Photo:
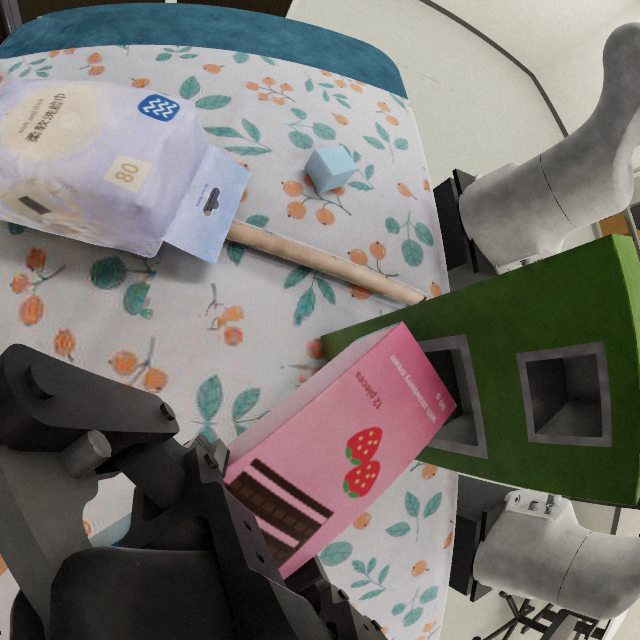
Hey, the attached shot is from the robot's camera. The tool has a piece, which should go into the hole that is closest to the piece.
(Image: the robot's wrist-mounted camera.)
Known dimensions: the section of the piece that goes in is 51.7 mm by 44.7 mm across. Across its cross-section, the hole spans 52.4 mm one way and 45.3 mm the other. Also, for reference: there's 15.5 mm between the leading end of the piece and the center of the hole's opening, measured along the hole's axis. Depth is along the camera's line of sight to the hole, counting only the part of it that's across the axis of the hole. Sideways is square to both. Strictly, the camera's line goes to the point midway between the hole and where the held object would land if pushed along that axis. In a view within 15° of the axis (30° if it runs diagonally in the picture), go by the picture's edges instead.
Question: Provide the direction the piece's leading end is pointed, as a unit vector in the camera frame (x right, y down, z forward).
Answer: [0.73, -0.52, 0.44]
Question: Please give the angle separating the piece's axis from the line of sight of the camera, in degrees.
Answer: 57.6°
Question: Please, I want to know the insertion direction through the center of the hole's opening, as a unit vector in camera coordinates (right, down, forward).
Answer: [0.90, -0.19, 0.40]
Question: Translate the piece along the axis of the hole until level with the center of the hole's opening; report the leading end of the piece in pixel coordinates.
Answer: (426, 361)
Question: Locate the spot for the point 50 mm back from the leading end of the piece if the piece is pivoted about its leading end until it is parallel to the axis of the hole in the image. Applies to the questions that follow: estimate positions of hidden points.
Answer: (318, 397)
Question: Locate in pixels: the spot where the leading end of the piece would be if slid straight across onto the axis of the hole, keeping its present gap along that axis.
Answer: (419, 407)
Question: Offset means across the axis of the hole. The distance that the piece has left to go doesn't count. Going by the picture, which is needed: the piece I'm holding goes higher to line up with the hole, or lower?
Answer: lower
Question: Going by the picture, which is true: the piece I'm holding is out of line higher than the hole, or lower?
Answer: higher
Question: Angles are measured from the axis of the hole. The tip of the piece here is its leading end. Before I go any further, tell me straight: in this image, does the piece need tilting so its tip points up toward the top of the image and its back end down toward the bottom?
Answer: No
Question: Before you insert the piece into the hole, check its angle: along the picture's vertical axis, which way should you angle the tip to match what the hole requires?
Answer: Down
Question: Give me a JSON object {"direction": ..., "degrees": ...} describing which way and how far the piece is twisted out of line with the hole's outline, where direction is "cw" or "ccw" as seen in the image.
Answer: {"direction": "ccw", "degrees": 4.4}
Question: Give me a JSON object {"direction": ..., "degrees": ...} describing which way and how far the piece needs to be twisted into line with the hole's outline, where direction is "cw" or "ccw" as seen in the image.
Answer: {"direction": "cw", "degrees": 4.4}
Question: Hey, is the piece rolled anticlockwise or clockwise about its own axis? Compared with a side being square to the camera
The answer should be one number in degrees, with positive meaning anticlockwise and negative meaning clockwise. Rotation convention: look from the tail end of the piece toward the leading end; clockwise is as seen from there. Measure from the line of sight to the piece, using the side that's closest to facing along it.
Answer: -19.7
